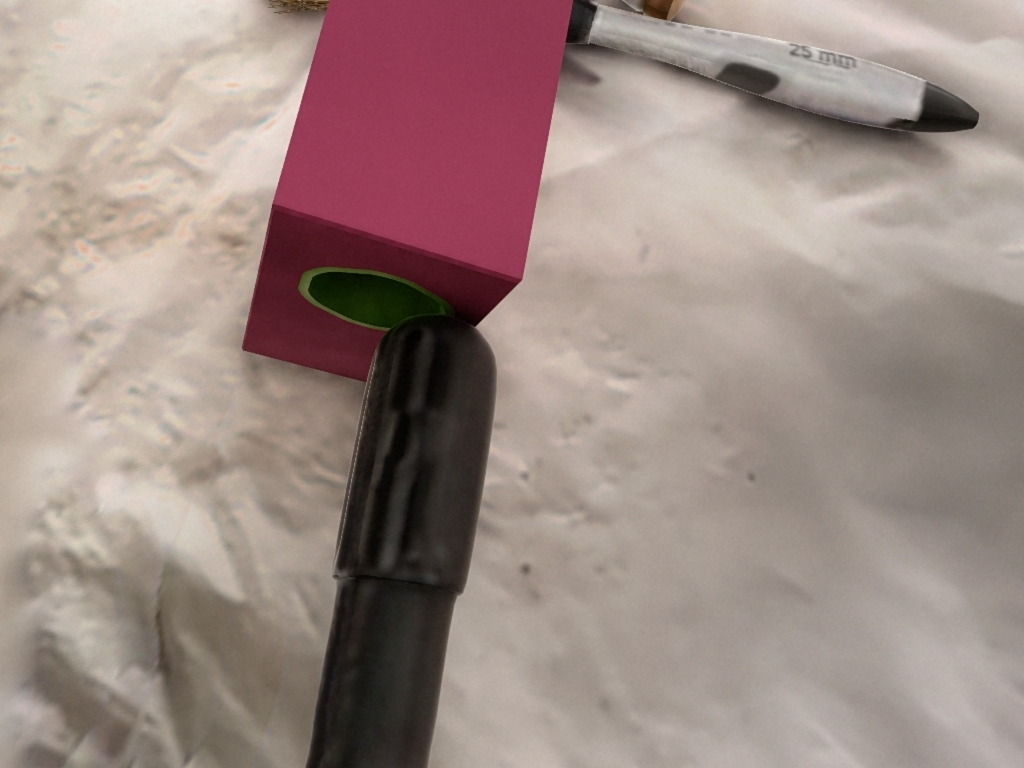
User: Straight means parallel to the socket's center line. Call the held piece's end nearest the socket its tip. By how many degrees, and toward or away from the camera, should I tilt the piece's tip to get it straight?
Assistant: 2.0 degrees, toward the camera.
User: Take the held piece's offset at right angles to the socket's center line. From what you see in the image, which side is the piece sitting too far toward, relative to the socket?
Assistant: The right
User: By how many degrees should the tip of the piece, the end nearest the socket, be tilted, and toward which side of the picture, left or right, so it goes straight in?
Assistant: 2.5° to the right
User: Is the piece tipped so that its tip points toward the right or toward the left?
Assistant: Its tip points toward the left.
